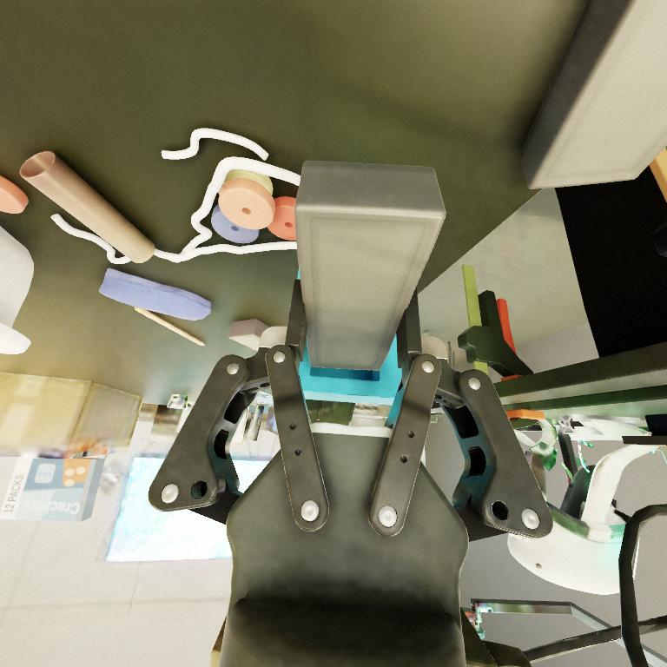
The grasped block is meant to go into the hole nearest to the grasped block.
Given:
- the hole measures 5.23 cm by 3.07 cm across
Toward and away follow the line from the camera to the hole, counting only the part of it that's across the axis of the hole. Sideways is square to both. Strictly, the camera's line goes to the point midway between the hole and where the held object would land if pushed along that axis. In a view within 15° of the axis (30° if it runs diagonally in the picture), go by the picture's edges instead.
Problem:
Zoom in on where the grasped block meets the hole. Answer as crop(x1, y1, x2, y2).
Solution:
crop(200, 190, 480, 470)
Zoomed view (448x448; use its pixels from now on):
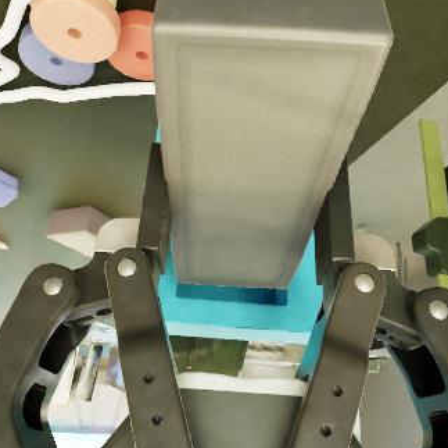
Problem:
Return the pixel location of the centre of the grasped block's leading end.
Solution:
(232, 258)
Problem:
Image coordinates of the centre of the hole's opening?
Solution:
(233, 269)
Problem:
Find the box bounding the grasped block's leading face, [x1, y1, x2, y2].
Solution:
[176, 228, 288, 291]
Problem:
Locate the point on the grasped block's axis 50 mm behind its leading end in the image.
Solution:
(242, 194)
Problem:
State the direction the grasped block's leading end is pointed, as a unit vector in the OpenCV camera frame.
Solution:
[-0.03, 0.52, 0.85]
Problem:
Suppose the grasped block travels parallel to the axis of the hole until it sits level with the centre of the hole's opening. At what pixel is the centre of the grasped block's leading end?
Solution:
(230, 262)
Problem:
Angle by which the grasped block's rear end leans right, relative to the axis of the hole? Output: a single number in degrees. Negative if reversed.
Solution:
-8
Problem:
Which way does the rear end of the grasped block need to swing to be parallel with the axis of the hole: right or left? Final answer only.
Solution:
right
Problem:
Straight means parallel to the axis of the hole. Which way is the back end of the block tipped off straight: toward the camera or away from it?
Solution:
The back end is tipped away from the camera.
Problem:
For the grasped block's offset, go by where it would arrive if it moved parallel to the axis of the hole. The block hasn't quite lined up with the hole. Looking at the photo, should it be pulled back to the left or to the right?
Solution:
It should be pulled back to the right.
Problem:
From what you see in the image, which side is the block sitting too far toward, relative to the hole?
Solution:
The left
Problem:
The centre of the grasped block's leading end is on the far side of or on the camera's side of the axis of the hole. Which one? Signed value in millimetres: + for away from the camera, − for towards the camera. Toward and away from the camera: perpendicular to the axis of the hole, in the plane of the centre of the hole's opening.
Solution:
3
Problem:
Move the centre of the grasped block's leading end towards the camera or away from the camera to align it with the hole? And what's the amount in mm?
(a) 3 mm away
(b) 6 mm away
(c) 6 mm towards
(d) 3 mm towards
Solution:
d
